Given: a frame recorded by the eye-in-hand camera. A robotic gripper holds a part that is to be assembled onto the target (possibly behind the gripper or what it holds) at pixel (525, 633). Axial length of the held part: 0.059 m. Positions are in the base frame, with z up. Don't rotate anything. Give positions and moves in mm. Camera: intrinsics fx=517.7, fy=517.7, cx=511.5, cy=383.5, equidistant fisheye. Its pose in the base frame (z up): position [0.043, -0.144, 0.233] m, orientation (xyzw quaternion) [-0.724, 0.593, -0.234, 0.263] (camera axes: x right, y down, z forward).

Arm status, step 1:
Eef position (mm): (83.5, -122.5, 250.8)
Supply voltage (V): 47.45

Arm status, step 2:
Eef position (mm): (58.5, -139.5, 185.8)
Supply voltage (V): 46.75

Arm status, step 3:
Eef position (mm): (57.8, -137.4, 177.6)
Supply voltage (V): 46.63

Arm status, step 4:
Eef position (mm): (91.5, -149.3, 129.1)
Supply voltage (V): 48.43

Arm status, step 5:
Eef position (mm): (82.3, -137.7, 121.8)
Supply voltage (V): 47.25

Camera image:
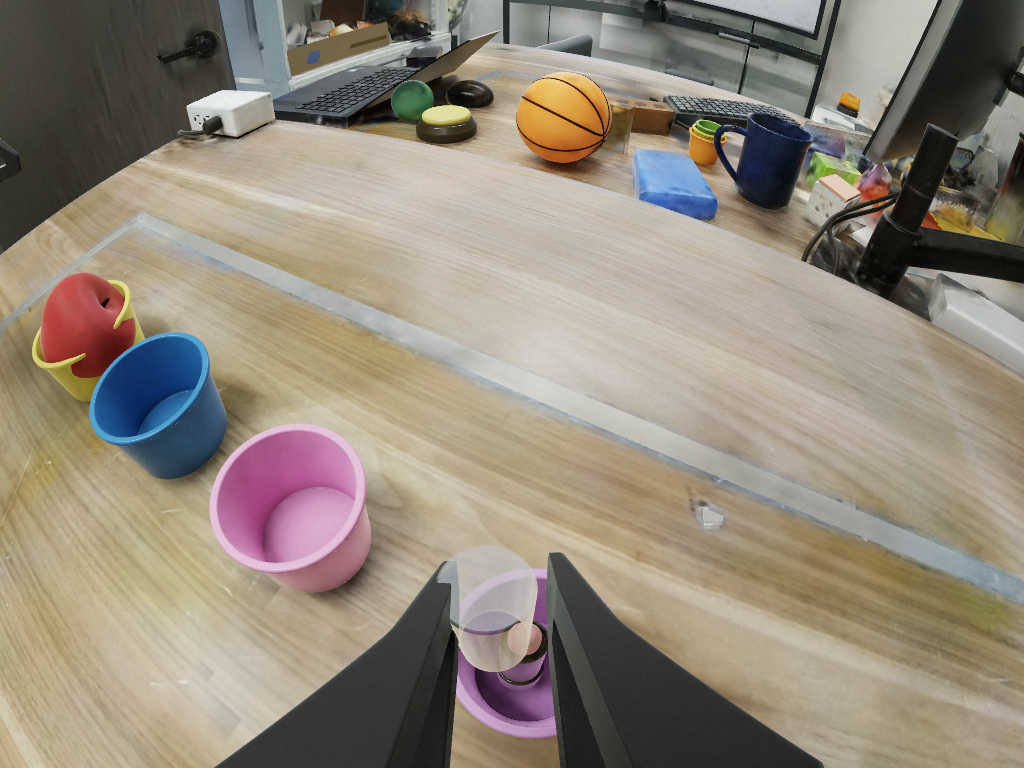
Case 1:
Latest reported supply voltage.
47.25 V
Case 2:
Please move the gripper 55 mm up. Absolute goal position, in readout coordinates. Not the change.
(82.3, -137.7, 176.8)
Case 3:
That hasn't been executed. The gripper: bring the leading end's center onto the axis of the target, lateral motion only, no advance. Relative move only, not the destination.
(4.4, -8.5, 0.0)
